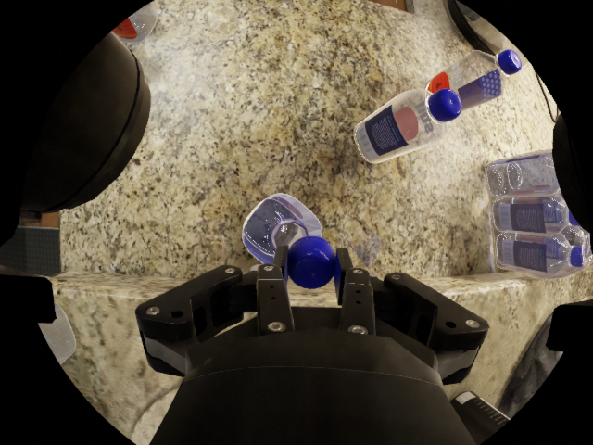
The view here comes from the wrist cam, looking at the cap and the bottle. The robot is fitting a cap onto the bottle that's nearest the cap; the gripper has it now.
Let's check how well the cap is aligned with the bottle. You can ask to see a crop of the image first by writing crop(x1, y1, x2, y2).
crop(250, 200, 360, 310)
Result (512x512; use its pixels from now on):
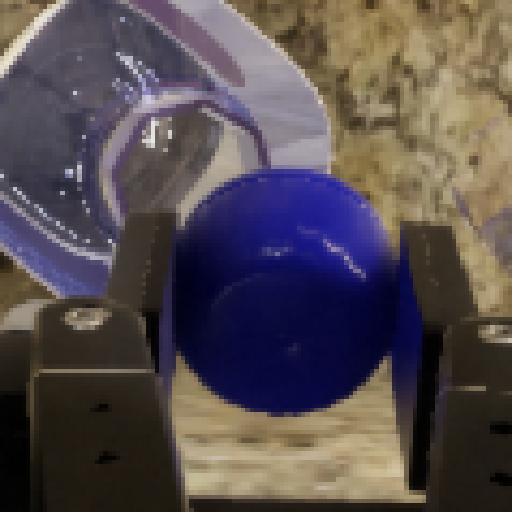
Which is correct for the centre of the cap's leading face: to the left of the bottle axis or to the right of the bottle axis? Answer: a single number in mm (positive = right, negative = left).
+9.7
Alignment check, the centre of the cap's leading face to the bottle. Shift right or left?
Left
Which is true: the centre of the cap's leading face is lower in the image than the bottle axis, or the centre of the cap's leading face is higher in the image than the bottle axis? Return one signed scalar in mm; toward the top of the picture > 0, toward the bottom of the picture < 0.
-9.1
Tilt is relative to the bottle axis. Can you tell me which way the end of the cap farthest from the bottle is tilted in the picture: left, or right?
Left
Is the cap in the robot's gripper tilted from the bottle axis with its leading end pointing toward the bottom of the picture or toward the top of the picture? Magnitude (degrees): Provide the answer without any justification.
23 deg up
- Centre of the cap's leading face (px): [283, 258]
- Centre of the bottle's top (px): [193, 182]
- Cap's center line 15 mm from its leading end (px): [283, 317]
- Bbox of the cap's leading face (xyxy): [175, 162, 390, 346]
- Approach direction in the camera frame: [-0.17, -0.04, 0.98]
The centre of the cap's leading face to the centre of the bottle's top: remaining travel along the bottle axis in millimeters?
Hard to tell when looking along the axis: roughly 6 to 29 mm. A side view would help.
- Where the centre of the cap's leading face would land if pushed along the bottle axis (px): [254, 239]
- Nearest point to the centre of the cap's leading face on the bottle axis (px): [216, 195]
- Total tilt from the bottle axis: 26 deg
